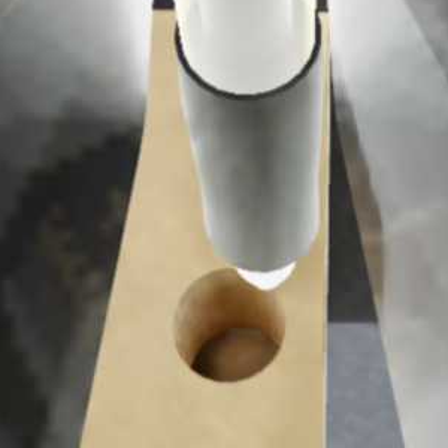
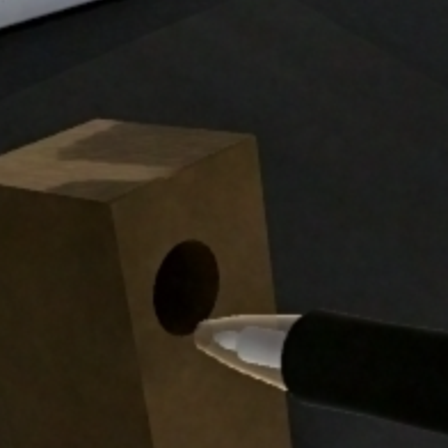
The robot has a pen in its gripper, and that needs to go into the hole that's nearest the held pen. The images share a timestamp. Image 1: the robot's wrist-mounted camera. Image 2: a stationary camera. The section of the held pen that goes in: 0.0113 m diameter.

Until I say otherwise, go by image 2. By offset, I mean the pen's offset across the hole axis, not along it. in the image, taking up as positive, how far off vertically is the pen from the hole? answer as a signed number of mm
-5.4 mm
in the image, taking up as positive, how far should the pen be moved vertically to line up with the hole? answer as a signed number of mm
+5.4 mm
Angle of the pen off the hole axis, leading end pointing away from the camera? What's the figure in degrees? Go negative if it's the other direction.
3
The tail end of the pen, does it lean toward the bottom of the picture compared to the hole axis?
no
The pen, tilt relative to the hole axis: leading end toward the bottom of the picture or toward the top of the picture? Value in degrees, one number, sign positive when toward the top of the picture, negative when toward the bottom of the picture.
-2
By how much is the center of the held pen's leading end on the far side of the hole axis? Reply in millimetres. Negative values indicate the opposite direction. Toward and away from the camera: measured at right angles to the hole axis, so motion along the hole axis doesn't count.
-1.8
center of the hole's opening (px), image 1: (228, 323)
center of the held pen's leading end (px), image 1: (266, 273)
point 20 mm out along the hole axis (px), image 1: (215, 255)
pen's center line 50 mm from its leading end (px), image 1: (249, 65)
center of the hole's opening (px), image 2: (187, 288)
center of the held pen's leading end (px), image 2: (203, 334)
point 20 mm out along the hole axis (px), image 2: (309, 315)
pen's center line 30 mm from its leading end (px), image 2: (401, 373)
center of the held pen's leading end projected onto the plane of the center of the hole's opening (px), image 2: (169, 326)
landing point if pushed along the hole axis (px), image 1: (268, 293)
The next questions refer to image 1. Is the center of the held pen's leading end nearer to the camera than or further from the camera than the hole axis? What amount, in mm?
further, 2.7 mm
